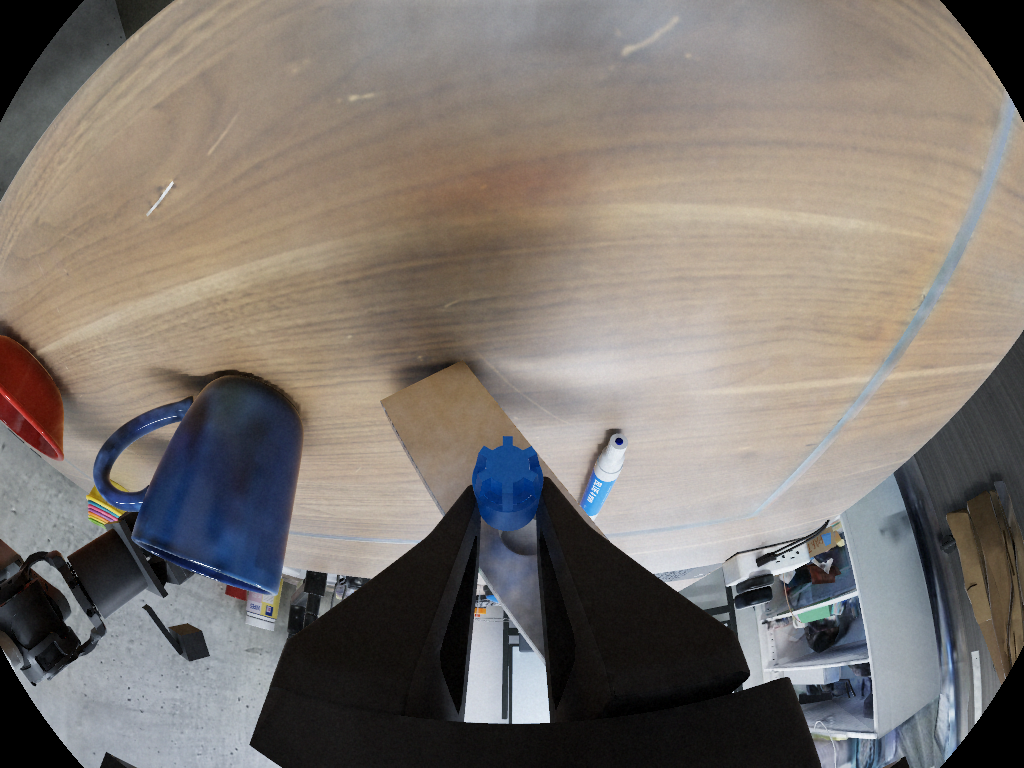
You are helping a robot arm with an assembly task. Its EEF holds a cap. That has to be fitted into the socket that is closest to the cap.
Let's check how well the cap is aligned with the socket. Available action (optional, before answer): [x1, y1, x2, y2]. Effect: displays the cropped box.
[410, 420, 570, 580]
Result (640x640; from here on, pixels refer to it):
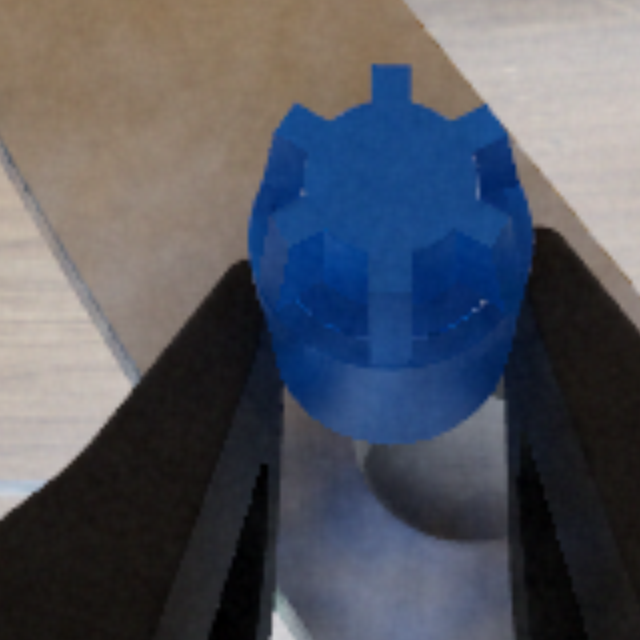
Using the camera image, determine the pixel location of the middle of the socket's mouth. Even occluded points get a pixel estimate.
(468, 433)
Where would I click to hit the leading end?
(391, 331)
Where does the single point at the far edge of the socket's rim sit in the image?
(470, 328)
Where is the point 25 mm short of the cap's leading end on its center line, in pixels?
(390, 198)
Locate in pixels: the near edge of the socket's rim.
(467, 542)
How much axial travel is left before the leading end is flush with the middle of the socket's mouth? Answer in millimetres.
19.8 mm
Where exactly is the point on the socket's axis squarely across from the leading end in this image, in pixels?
(476, 351)
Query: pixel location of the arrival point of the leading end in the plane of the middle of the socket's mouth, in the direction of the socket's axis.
(394, 415)
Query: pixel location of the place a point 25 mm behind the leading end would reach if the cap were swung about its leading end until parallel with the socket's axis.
(385, 180)
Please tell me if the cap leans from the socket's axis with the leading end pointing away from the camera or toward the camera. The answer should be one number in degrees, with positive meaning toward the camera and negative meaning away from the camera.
-3
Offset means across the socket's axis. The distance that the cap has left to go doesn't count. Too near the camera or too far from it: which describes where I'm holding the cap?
Too far from it.
